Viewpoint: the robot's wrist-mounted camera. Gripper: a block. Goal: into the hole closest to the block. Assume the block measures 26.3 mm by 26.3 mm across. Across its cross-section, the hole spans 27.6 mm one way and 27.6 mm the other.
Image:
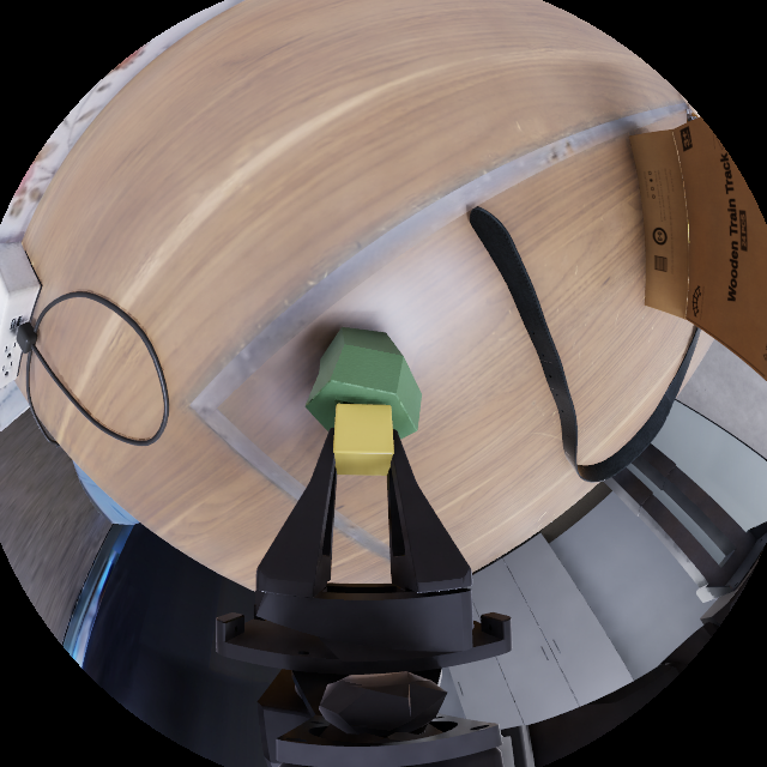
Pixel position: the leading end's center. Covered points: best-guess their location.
(363, 418)
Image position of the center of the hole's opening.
(359, 419)
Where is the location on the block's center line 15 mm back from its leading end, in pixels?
(362, 444)
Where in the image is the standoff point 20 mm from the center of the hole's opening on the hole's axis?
(351, 451)
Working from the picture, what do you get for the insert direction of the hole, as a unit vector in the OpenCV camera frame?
[0.17, -0.74, 0.65]
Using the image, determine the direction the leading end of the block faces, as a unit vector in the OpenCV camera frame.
[-0.04, -0.77, 0.64]
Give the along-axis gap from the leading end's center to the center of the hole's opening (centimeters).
0.38 cm
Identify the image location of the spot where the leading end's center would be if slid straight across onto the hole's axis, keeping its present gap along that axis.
(358, 425)
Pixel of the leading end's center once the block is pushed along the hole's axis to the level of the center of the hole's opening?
(364, 412)
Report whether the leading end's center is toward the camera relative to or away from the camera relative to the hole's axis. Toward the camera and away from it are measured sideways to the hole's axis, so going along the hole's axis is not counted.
toward
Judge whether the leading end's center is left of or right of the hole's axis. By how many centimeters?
right, 0.14 cm
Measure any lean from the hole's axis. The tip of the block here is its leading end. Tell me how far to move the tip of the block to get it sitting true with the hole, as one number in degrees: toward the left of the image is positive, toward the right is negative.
-12°
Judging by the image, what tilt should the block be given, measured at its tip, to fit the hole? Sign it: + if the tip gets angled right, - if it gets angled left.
12°
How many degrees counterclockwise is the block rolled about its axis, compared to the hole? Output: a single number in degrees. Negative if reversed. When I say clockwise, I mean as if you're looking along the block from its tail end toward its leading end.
1
